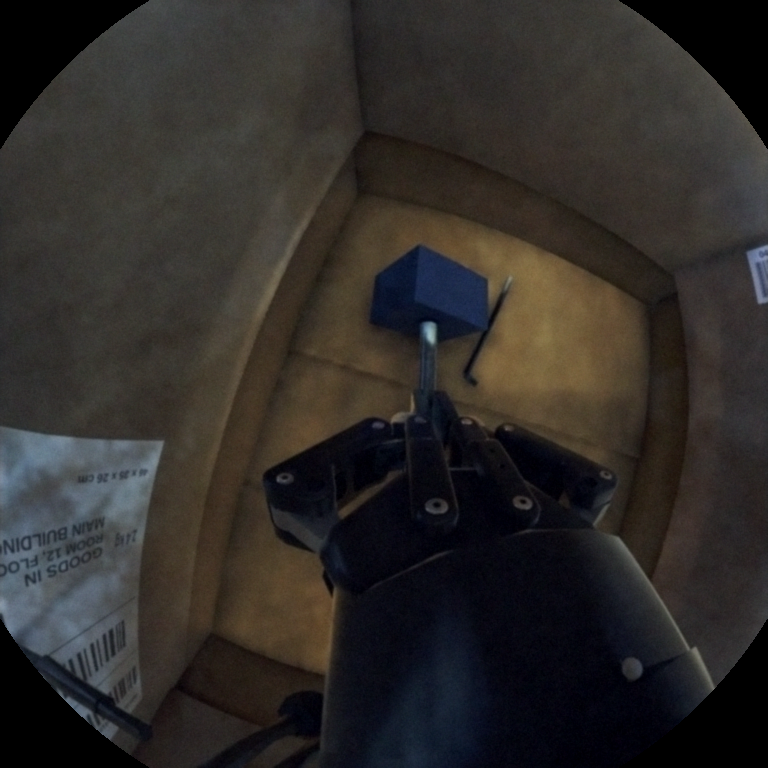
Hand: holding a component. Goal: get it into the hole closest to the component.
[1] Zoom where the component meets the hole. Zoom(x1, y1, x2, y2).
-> zoom(390, 280, 490, 380)
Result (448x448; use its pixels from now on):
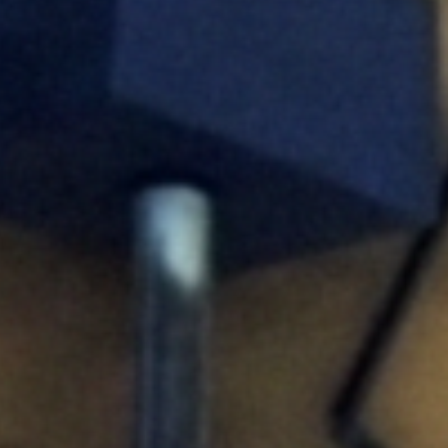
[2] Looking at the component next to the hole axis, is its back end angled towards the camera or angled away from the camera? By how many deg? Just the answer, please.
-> 0°
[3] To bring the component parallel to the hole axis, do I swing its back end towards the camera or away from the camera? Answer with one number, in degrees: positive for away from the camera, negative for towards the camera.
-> 0
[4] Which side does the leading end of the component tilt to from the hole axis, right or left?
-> Left
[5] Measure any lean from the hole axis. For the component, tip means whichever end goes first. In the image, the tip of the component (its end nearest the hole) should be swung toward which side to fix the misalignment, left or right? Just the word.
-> right
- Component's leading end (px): (172, 198)
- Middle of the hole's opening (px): (174, 187)
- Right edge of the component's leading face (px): (208, 199)
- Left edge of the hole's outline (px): (124, 182)
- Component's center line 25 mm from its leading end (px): (169, 376)
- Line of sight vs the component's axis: 70°
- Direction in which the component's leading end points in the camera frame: [0.05, -0.99, 0.16]
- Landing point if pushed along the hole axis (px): (173, 182)
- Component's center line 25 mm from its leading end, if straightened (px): (157, 375)
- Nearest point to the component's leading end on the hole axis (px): (172, 203)
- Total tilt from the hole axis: 4°
